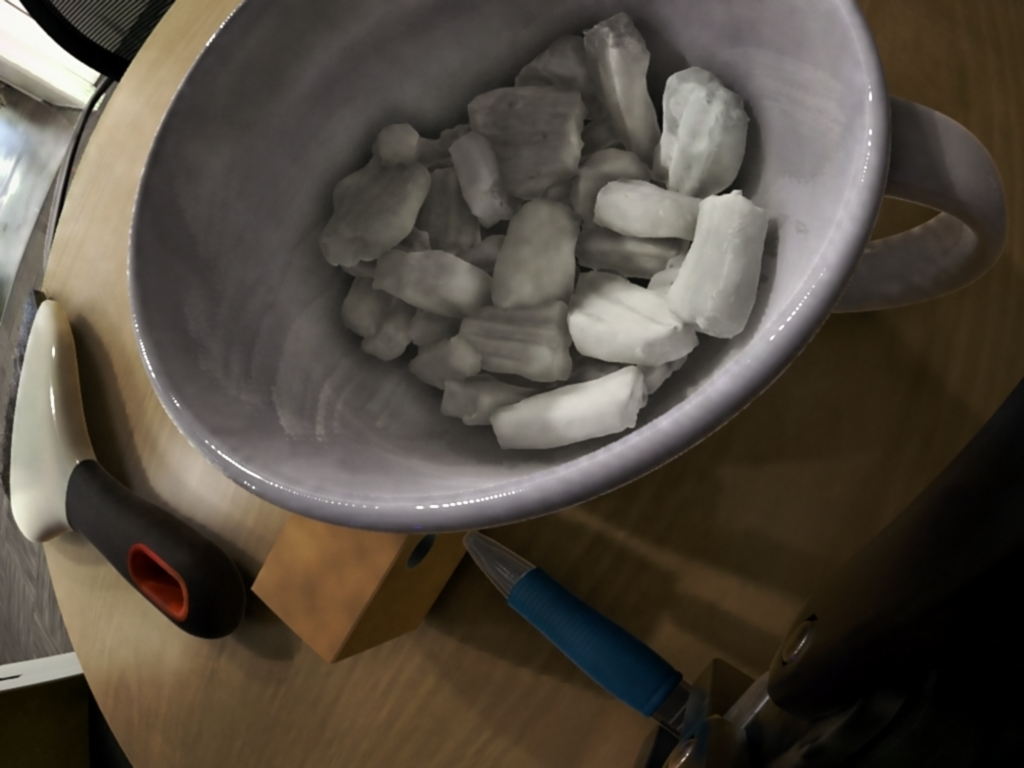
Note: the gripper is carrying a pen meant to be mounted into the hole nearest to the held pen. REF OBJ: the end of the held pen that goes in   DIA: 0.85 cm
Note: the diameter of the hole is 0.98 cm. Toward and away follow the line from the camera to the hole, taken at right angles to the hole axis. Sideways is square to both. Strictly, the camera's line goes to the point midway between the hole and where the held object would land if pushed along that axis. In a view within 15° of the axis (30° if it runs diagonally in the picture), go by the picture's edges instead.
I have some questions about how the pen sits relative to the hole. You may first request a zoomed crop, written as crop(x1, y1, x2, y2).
crop(330, 350, 600, 620)
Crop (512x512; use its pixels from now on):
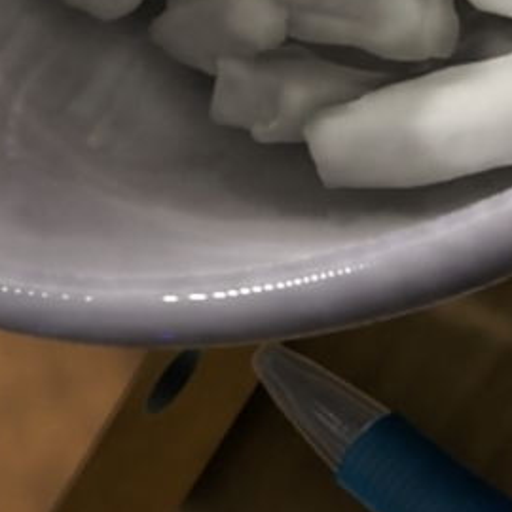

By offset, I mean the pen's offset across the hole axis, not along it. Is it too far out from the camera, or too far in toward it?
Too far out from the camera, 4.8 mm.

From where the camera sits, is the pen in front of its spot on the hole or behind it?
behind

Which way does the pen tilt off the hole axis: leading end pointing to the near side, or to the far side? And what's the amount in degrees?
Far side, 13°

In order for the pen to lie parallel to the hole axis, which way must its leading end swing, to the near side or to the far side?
Near side
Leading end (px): [263, 354]
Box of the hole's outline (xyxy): [145, 344, 200, 414]
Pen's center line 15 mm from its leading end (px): [354, 435]
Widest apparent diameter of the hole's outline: 85 px
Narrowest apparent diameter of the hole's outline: 26 px
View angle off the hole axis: 73°
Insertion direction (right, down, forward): [-0.83, -0.46, 0.32]
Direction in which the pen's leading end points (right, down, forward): [-0.70, -0.45, 0.55]
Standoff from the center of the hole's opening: 5.5 mm
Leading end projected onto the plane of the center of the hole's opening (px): [225, 328]
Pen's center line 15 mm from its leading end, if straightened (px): [371, 424]
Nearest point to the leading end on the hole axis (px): [212, 407]
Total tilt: 15°
